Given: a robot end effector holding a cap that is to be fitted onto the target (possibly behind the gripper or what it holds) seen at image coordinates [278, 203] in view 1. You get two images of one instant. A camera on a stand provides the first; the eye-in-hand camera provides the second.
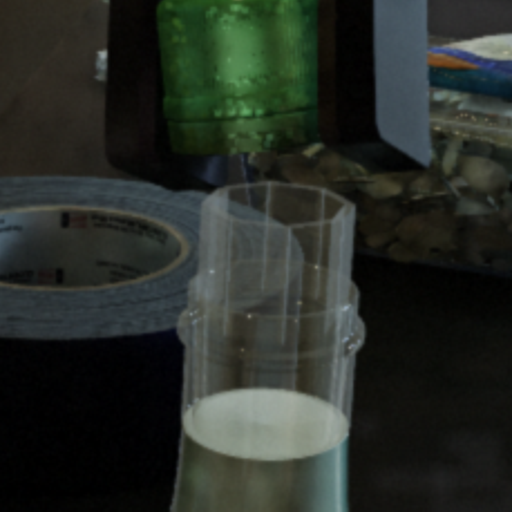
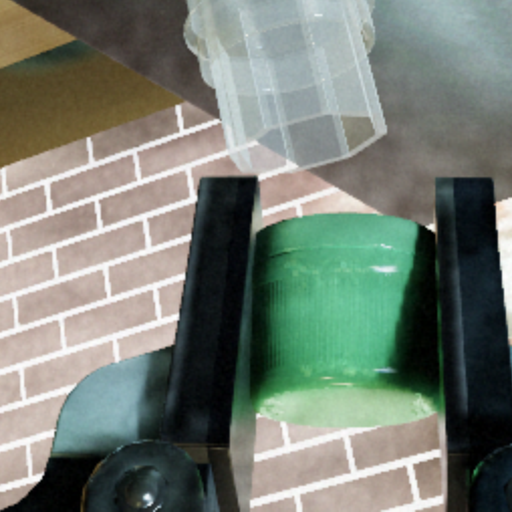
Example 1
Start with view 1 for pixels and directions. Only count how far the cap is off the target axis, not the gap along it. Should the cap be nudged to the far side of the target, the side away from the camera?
Yes

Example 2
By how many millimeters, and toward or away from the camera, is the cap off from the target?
9 mm toward the camera.

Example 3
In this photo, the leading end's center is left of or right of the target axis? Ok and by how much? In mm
left, 2 mm

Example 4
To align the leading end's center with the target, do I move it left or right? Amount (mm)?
right, 2 mm

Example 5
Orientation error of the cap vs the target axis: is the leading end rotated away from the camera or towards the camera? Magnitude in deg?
towards, 9°

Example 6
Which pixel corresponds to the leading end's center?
(269, 140)

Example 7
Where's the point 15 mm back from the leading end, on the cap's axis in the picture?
(255, 24)

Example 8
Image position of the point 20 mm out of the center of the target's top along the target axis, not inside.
(287, 59)

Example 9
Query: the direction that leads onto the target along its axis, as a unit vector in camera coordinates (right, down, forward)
[-0.07, 0.98, 0.17]

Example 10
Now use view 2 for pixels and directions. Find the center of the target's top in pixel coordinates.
(309, 143)

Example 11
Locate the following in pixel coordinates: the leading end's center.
(345, 246)

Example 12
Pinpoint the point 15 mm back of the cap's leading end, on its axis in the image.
(346, 367)

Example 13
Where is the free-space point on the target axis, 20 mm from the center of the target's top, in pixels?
(346, 301)

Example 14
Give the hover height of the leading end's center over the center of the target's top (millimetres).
11 mm

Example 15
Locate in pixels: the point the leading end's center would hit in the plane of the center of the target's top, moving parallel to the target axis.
(325, 162)

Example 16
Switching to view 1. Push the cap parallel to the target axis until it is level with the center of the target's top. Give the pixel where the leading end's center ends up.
(264, 224)

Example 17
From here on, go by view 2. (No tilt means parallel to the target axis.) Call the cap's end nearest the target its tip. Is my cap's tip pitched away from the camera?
Yes.
